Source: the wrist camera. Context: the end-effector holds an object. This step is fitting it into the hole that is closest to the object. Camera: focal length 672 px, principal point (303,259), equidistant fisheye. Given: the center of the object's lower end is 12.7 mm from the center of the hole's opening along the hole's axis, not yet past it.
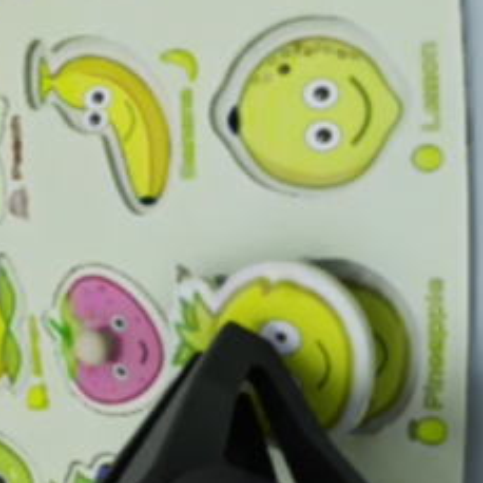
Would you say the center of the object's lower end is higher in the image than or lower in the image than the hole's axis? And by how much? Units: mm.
Higher, 1.5 mm
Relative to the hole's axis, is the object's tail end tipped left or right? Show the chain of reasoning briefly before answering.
Leading end at (264,355)
10 mm back along its center line: (244,363)
If it were straight, that would be at (248,365)
The difference has a component of 5.1 px left
At about 3.54 px/mm, that's 5.1 / 3.54 = 1.4 mm
Its tail end leans asin(1.4 / 10) = 8° that way, so its leading end points right
Answer: Left
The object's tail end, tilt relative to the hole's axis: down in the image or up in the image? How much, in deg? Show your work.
Leading end at (264,355)
10 mm back along its center line: (244,363)
If it were straight, that would be at (248,365)
The difference has a component of 1.0 px up in the image
At about 3.72 px/mm, that's 1.0 / 3.72 = 0.3 mm
Its tail end leans asin(0.3 / 10) = 2° that way, so its leading end points down in the image
Answer: Up, 2°
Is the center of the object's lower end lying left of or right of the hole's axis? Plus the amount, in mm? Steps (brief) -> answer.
Leading end at (264,355), hole at (306,351)
Gap along the axis ≈ 12.7 mm
Pushed straight in, it lands at (282,343)
Its miss has a component of 23.9 px left
Scale that way ≈ 3.29 px/mm
Offset = 23.9 / 3.29 = 7.3 mm
Answer: Left, 7.3 mm
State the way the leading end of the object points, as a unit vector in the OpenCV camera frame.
[0.49, -0.10, 0.87]
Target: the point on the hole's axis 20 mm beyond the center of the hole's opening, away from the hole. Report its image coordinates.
(279,371)
